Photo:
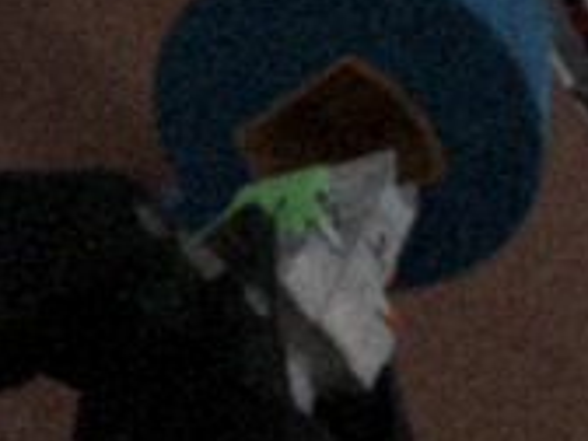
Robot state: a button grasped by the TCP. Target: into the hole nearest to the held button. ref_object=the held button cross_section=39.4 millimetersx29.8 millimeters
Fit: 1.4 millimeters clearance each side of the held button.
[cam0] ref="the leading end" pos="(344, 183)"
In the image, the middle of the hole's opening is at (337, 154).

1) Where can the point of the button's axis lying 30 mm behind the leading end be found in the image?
(292, 278)

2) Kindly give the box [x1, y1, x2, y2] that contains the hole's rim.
[241, 65, 437, 227]

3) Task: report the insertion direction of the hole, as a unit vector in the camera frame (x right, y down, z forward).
[0.25, -0.67, 0.69]

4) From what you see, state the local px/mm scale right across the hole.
4.3

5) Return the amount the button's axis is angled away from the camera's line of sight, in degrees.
46 deg

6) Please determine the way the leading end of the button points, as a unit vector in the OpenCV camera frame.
[0.36, -0.70, 0.61]

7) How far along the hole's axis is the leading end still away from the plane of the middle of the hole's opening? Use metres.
0.0086 m

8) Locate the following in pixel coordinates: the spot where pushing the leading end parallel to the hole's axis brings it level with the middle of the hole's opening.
(353, 161)

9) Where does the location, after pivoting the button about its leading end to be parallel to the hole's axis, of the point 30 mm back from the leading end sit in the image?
(308, 275)

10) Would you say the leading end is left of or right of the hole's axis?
Right

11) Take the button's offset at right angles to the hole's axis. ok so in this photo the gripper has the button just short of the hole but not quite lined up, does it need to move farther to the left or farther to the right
farther to the left

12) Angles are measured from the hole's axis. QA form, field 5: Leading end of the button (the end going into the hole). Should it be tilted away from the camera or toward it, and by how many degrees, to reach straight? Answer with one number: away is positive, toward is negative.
6°

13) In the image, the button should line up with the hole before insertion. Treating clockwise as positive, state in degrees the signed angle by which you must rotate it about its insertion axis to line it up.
-9°

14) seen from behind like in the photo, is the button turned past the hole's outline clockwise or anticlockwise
clockwise

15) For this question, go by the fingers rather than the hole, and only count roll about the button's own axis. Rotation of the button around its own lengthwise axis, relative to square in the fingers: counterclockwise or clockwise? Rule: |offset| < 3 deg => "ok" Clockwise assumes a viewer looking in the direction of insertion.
Clockwise
